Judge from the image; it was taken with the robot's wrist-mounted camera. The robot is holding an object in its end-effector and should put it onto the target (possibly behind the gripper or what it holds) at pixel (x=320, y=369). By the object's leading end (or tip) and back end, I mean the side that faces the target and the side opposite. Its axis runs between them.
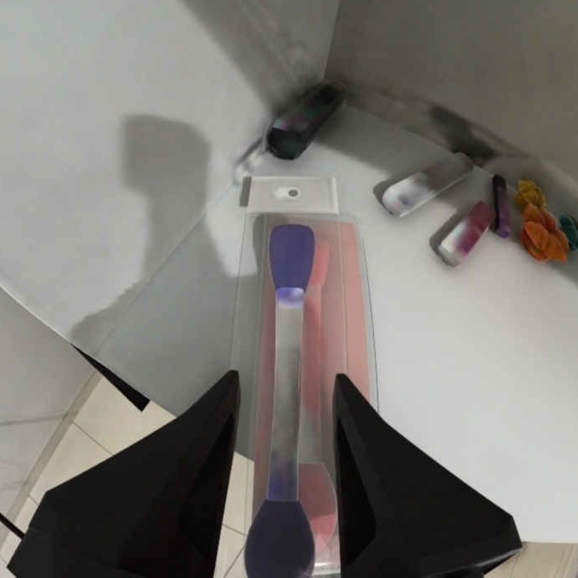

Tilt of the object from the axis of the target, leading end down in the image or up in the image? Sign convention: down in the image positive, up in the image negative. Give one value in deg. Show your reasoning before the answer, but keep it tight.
Leading end at (288,363)
10 mm back along its center line: (287,357)
If it were straight, that would be at (291,356)
The difference has a component of 0.6 px down in the image
At about 2.76 px/mm, that's 0.6 / 2.76 = 0.2 mm
Its back end leans asin(0.2 / 10) = 1° that way, so its leading end points up in the image
Answer: -1
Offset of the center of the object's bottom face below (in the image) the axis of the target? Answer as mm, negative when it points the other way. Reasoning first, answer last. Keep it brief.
Leading end at (288,363), target at (320,369)
Gap along the axis ≈ 12.3 mm
Pushed straight on, it lands at (284,370)
Its miss has a component of 1.5 px down in the image
Scale that way ≈ 2.31 px/mm
Offset = 1.5 / 2.31 = 0.6 mm
Answer: 0.6
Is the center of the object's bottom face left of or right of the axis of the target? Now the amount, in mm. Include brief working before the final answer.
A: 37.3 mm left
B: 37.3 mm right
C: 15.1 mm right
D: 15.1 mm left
Leading end at (288,363), target at (320,369)
Gap along the axis ≈ 12.3 mm
Pushed straight on, it lands at (284,370)
Its miss has a component of 36.0 px left
Scale that way ≈ 2.38 px/mm
Offset = 36.0 / 2.38 = 15.1 mm
Answer: D
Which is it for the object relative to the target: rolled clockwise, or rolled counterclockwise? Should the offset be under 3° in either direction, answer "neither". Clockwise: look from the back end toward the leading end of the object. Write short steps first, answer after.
Across its leading end, its midline runs from (230,360) to (346,364)
Matched to the target, that would run from (230,361) to (346,363)
So it's rolled about 0°
Answer: neither
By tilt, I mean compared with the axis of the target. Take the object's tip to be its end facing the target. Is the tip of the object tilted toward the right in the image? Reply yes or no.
yes
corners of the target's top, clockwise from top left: (275,224), (356,232), (371,537), (259,543)
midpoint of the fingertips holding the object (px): (286,385)
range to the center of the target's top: 13.6 cm
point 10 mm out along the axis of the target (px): (325,363)
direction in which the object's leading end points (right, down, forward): [0.04, 0.52, 0.85]
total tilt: 8°
